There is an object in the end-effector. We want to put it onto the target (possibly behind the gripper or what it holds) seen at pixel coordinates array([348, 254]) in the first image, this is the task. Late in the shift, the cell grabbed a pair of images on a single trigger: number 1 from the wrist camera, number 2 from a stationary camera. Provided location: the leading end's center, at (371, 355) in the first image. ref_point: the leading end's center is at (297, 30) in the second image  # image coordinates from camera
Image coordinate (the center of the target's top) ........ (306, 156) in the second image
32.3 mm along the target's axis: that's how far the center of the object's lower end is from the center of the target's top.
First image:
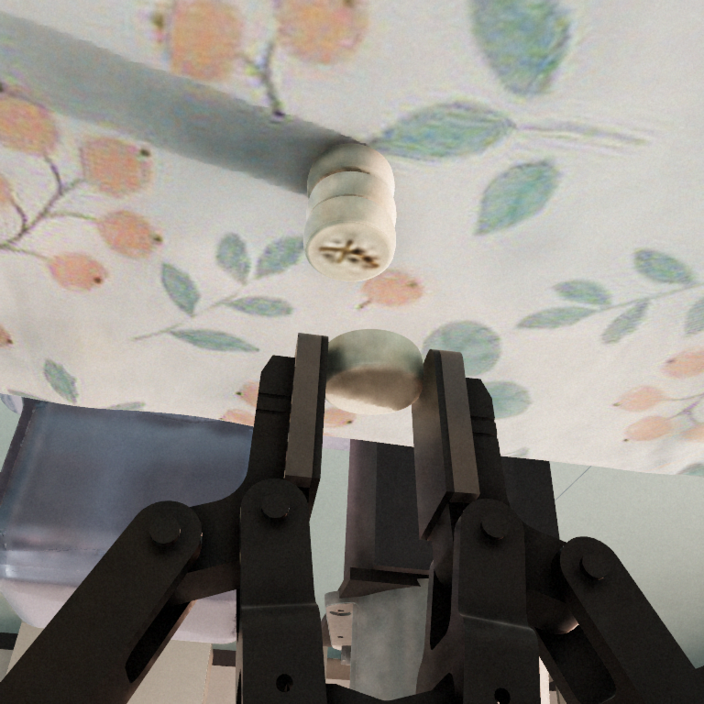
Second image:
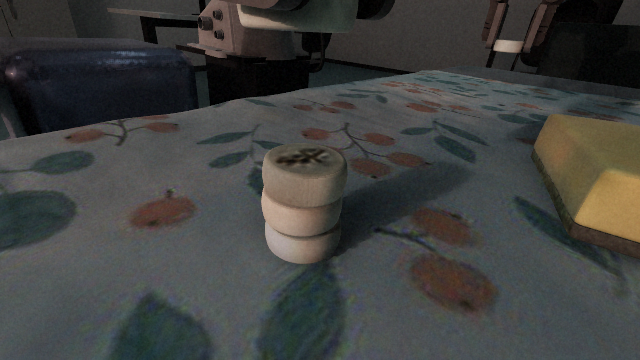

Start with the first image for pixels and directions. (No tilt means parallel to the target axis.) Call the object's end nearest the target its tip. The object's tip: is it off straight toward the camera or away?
Toward, by 2°.
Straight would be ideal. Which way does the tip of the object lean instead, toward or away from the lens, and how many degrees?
Toward the lens, 2°
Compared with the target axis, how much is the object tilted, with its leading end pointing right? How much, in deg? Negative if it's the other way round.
-1
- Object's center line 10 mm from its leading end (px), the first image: (370, 391)
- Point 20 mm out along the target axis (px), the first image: (345, 313)
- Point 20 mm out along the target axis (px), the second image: (310, 84)
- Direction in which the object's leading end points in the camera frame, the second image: [-0.04, 0.88, 0.47]
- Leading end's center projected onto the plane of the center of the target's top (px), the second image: (292, 164)
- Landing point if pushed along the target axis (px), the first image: (374, 255)
